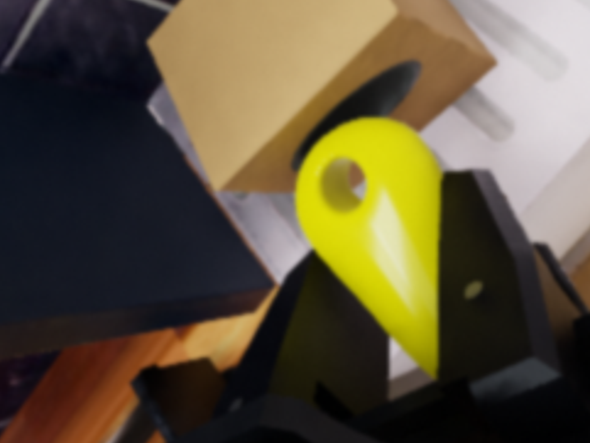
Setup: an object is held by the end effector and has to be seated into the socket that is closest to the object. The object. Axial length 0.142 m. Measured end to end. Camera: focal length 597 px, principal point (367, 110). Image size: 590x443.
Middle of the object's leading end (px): (329, 134)
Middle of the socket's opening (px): (354, 119)
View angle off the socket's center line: 64°
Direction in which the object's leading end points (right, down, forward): [-0.53, -0.81, 0.26]
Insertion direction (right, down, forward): [-0.48, -0.76, 0.44]
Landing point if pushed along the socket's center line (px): (321, 121)

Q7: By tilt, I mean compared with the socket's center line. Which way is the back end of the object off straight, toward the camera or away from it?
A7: Away from the camera, by 10°.

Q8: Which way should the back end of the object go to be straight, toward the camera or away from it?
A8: Toward the camera, by 10°.

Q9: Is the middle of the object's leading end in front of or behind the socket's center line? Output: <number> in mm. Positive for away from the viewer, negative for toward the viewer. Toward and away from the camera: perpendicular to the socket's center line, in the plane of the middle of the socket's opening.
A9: -7.4

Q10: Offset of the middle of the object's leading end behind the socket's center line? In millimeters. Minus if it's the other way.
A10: -7.4

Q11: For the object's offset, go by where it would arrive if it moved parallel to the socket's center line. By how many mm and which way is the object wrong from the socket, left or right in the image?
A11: 6.3 mm left

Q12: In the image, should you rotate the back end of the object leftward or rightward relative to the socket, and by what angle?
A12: Leftward, 2°

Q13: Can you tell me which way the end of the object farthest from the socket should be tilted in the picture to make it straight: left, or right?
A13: Left
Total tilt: 11°
